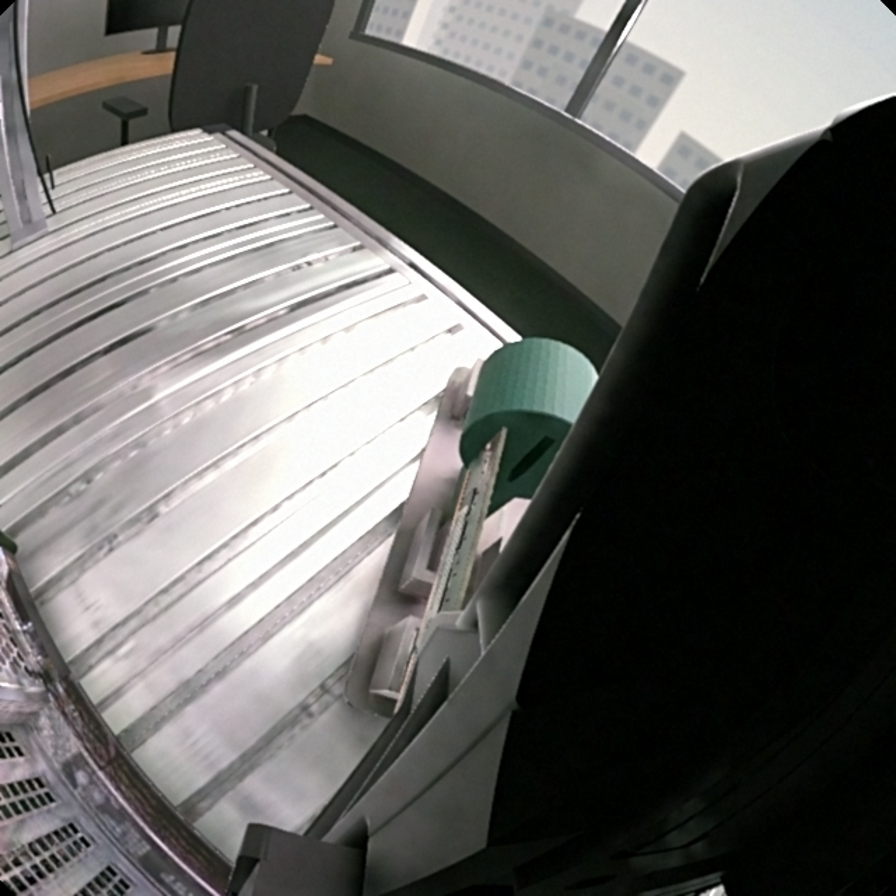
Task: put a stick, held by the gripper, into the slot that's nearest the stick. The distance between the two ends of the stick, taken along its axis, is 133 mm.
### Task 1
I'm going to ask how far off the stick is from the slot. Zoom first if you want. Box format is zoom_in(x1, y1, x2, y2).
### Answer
zoom_in(320, 280, 650, 610)
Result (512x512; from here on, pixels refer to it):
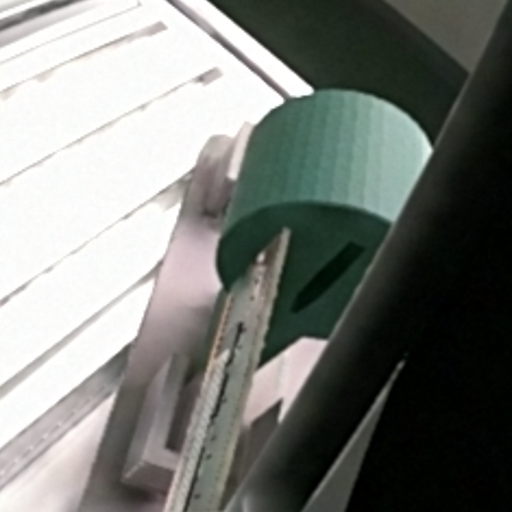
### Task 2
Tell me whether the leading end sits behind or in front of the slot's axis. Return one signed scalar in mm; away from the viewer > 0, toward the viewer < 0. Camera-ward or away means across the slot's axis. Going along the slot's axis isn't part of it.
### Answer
-6.4
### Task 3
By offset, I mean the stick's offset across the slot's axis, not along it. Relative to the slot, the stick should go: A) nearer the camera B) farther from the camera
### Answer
B
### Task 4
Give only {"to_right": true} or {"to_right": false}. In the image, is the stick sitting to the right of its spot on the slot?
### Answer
{"to_right": false}
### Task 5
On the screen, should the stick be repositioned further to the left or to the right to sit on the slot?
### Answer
It should be repositioned further to the right.
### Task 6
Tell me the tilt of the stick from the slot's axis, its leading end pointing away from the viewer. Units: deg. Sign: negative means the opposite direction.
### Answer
-5.6
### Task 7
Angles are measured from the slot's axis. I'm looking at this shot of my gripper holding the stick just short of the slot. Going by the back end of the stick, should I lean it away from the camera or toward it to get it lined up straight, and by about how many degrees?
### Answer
Toward the camera, 5.6°
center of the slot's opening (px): x=322, y=281
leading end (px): x=258, y=259
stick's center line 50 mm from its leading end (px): x=201, y=465
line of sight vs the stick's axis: 57.3°
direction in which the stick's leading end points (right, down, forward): [0.27, -0.81, 0.52]
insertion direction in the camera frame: [0.23, -0.76, 0.60]
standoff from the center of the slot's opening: 2.4 mm
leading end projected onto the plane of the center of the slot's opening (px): x=260, y=252
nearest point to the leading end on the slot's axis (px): x=321, y=288
